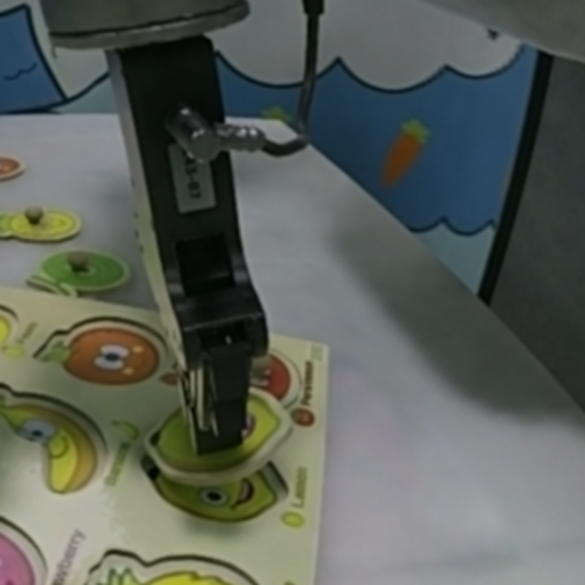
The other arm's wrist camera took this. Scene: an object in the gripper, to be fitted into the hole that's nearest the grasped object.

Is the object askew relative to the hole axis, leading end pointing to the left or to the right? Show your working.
Leading end at (218, 437)
10 mm back along its center line: (211, 418)
If it were straight, that would be at (222, 416)
The difference has a component of 10.9 px to the left
At about 2.7 px/mm, that's 10.9 / 2.7 = 4.0 mm
Its upper end leans asin(4.0 / 10) = 24° that way, so its leading end points to the right
Answer: right
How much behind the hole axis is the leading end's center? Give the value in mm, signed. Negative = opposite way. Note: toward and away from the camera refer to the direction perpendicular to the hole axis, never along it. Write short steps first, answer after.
Leading end at (218, 437), hole at (215, 475)
Gap along the axis ≈ 16.3 mm
Pushed straight in, it lands at (212, 470)
Its miss has a component of 4.3 px away from the viewer
Scale that way ≈ 1.68 px/mm
Offset = 4.3 / 1.68 = 2.6 mm
Answer: 2.6
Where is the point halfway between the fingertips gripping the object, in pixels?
(213, 430)
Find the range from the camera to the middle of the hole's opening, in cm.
29.7 cm
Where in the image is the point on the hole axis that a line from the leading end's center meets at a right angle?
(222, 442)
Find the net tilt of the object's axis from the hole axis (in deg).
25°
